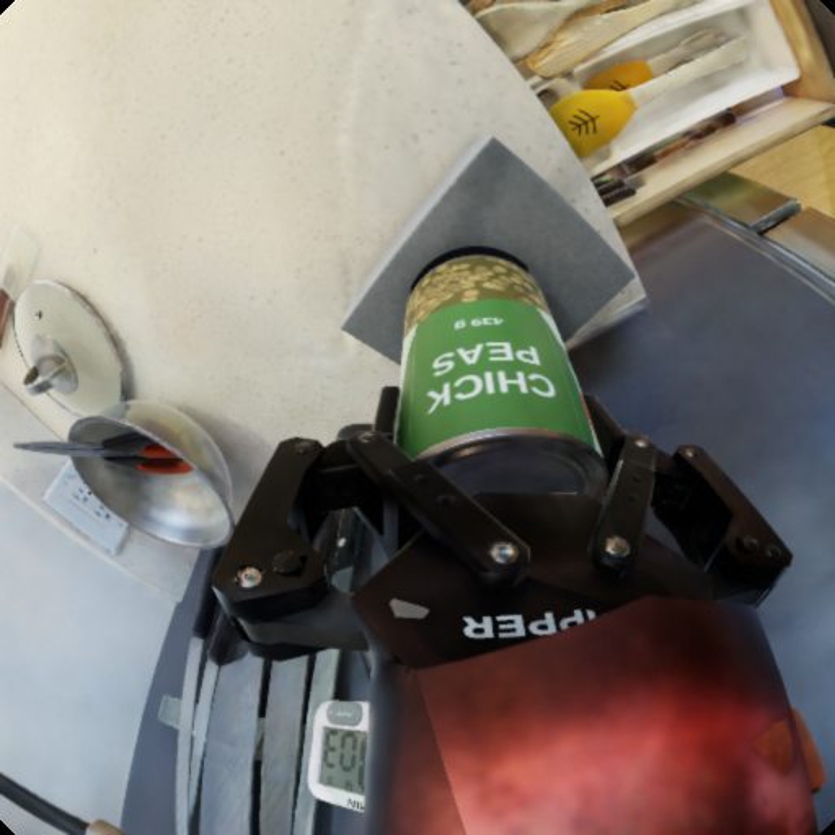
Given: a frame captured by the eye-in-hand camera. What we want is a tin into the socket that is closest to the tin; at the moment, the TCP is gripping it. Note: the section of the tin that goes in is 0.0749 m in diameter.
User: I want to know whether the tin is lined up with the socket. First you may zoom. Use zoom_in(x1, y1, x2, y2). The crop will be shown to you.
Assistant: zoom_in(300, 130, 720, 550)
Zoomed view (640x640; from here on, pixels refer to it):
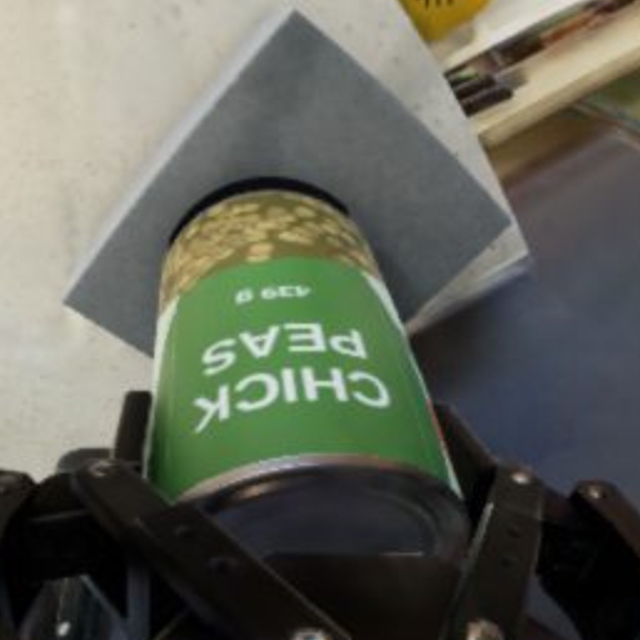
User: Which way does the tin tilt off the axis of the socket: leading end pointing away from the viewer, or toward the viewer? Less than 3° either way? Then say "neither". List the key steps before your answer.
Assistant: If it were straight, the tin would be seen about 27° from end-on
It's seen about 34° from end-on
Its tail end leans 34 - 27 = 7° away from the viewer, so its leading end points toward the viewer
So: Toward
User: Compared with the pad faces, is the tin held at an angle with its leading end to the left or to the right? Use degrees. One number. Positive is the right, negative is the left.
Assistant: 1
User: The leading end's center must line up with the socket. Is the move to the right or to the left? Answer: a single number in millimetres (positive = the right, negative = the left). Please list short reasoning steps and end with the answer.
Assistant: Leading end at (269, 286), socket at (268, 277)
Gap along the axis ≈ 7.3 mm
Pushed straight in, it lands at (267, 277)
Its miss has a component of 1.1 px to the left
Scale that way ≈ 2.78 px/mm
Offset = 1.1 / 2.78 = 0.4 mm
So: 0.4
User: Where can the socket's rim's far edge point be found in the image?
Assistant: (283, 363)
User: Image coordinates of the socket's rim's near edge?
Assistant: (249, 178)
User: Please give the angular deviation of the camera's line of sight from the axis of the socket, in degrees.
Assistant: 26°
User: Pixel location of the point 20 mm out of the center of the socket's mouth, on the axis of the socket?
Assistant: (273, 304)
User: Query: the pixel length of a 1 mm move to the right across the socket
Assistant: 2.8
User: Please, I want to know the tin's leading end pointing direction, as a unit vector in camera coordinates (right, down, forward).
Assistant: [0.02, -0.74, 0.67]
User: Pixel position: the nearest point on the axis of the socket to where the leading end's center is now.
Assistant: (270, 286)
